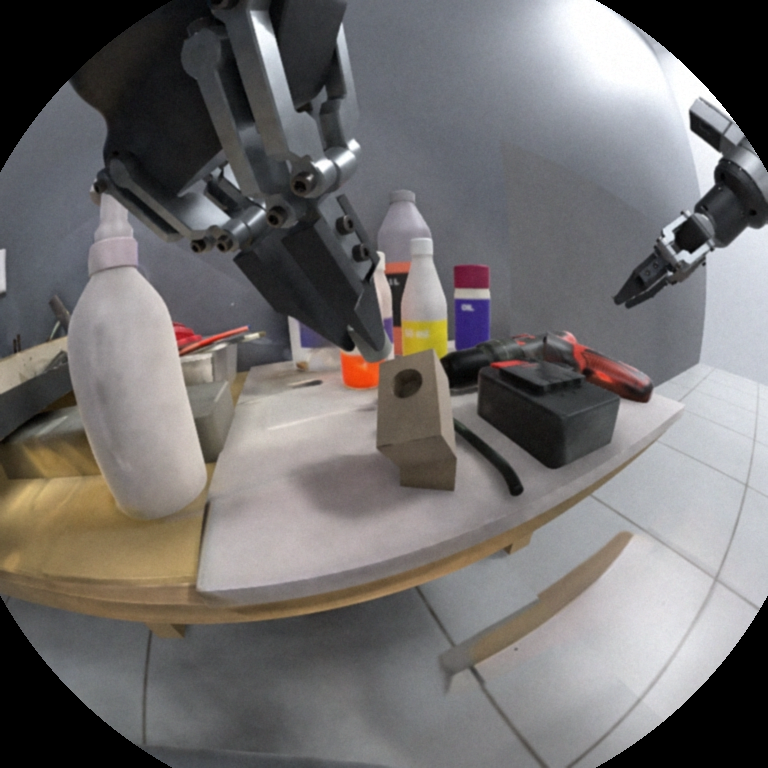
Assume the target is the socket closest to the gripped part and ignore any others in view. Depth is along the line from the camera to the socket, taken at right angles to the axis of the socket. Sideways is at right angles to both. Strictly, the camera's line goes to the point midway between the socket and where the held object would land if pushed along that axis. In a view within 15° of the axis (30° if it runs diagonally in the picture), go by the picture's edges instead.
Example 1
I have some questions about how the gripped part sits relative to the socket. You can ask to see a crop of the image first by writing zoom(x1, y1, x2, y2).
zoom(340, 340, 440, 440)
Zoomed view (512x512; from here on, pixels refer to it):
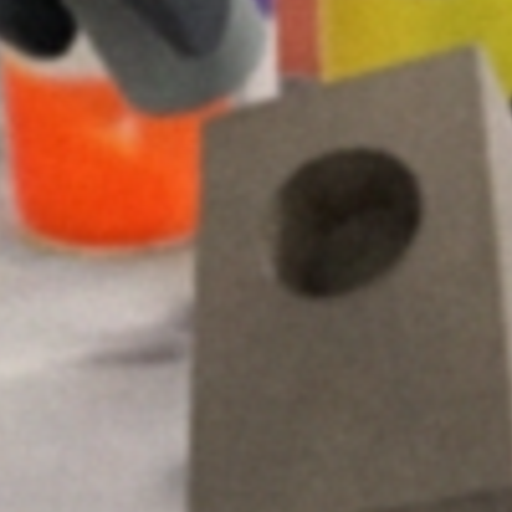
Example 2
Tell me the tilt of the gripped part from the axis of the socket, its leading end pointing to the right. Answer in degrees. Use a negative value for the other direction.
-5.4
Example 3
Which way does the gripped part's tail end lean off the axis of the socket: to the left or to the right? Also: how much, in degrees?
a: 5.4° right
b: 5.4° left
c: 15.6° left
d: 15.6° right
a
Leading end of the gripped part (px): (196, 64)
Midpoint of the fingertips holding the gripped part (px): (146, 48)
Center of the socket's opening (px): (338, 220)
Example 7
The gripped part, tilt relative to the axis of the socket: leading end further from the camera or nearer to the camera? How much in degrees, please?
Nearer, 5.4°
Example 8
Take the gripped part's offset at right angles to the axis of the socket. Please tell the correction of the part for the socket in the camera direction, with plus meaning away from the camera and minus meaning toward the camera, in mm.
-4 mm
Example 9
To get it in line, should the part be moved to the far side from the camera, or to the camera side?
To the camera side, 4 mm.
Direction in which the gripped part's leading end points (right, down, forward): [0.37, 0.64, 0.67]
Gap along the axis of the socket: 23 mm
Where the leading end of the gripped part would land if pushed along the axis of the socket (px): (298, 210)
